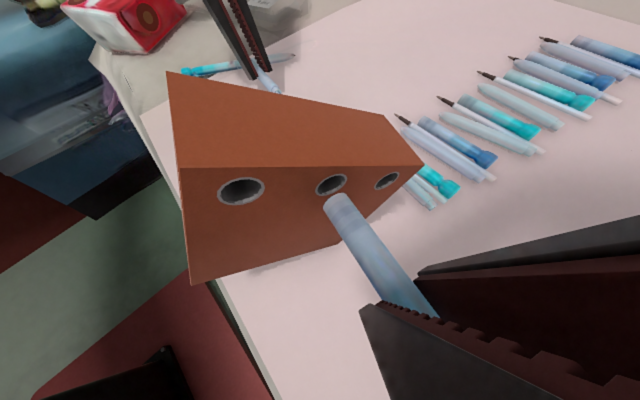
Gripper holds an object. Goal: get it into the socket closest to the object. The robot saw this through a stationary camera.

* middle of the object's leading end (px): (334, 202)
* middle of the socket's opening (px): (331, 185)
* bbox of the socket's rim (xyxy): [317, 175, 344, 194]
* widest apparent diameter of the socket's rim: 30 px
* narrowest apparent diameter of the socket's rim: 14 px
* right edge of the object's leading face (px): (346, 194)
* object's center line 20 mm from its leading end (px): (365, 245)
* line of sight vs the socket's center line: 62.1°
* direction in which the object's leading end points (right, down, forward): [-0.48, -0.72, 0.50]
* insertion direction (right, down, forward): [-0.40, -0.81, 0.43]
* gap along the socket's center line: 0.6 cm
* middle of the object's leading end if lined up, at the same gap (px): (338, 198)
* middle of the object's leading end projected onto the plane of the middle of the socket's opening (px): (328, 189)

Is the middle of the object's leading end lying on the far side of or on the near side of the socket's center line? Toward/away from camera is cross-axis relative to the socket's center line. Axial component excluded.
far side

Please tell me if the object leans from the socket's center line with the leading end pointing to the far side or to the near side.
far side

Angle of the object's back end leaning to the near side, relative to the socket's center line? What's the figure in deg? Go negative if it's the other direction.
4.2
